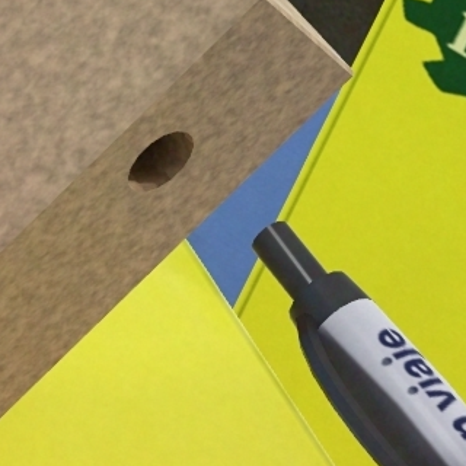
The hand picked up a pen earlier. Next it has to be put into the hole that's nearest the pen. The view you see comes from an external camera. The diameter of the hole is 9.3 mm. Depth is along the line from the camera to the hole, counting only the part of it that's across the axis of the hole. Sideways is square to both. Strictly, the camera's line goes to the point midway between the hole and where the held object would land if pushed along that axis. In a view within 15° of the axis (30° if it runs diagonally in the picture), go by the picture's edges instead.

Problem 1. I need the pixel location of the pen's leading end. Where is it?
[269, 236]

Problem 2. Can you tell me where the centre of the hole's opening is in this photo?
[160, 161]

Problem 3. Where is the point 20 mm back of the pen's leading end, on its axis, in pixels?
[367, 357]

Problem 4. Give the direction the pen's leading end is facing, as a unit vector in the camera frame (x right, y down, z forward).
[-0.55, -0.68, 0.49]

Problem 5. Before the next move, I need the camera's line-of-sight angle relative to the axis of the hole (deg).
60 degrees

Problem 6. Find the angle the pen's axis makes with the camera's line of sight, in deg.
64 degrees

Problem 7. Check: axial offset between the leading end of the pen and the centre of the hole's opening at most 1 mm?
no

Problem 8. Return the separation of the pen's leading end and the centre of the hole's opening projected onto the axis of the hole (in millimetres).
12.1 mm

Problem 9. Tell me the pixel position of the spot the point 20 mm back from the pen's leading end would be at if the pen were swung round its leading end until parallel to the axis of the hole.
[370, 350]

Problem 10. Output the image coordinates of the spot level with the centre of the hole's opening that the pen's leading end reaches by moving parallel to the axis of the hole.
[210, 169]

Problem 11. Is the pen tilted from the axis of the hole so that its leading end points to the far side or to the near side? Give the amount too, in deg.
near side, 2 degrees

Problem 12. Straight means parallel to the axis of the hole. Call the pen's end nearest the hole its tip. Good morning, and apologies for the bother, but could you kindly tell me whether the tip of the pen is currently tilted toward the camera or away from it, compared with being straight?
Toward

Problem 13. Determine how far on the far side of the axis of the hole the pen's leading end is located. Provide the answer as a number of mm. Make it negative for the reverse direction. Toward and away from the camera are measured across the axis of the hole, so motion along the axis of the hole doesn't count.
9.3
